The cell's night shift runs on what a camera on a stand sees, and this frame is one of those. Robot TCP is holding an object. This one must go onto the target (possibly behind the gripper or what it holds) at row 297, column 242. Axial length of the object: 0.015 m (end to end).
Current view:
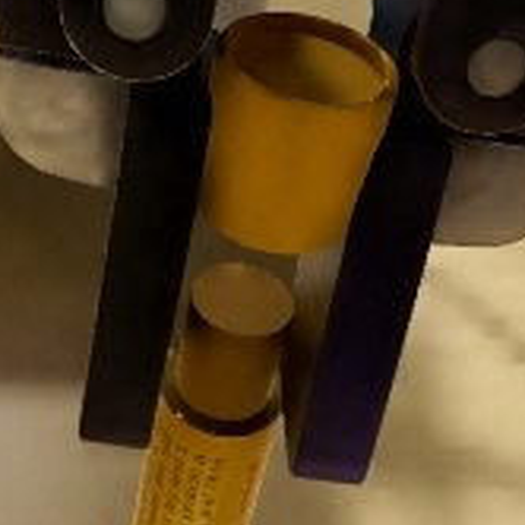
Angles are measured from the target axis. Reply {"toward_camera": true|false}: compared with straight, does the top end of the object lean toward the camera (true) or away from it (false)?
{"toward_camera": true}

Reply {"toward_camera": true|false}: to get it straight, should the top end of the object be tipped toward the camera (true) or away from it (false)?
{"toward_camera": false}

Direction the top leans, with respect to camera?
Toward the camera.

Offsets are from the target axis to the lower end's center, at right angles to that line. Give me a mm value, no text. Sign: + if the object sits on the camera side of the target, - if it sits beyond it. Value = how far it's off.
8.5

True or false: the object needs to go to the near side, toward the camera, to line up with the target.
False
